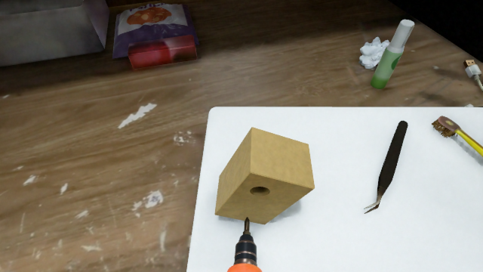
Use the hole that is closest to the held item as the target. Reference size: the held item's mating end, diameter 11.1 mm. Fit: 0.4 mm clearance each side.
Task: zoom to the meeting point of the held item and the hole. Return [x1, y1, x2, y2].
[170, 132, 310, 272]
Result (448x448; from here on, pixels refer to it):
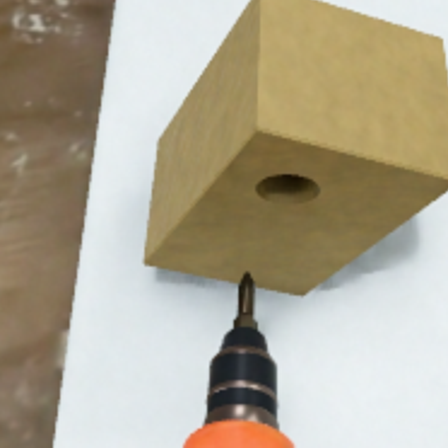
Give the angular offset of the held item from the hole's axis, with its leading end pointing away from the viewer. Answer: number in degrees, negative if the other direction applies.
16
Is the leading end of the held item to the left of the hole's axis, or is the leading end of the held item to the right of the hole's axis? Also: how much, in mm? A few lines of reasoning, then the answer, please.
Leading end at (247, 272), hole at (287, 189)
Gap along the axis ≈ 13.2 mm
Pushed straight in, it lands at (249, 204)
Its miss has a component of 37.4 px to the left
Scale that way ≈ 5.34 px/mm
Offset = 37.4 / 5.34 = 7.0 mm
Answer: Left, 7.0 mm
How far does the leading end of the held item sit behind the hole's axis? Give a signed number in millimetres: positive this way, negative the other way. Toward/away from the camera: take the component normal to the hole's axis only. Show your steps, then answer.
Leading end at (247, 272), hole at (287, 189)
Gap along the axis ≈ 13.2 mm
Pushed straight in, it lands at (249, 204)
Its miss has a component of 16.3 px away from the viewer
Scale that way ≈ 2.45 px/mm
Offset = 16.3 / 2.45 = 6.7 mm
Answer: 6.7
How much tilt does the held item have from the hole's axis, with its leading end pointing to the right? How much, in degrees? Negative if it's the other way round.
0
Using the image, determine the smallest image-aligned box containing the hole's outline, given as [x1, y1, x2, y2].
[255, 174, 319, 204]
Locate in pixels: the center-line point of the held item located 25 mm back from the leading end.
(241, 408)
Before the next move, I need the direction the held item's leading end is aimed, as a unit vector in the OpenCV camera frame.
[0.05, -0.57, 0.82]
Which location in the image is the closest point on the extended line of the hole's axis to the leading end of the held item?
(287, 259)
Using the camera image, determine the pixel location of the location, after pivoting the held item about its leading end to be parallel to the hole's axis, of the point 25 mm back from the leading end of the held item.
(241, 425)
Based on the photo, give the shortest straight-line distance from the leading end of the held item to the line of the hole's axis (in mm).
9.7 mm
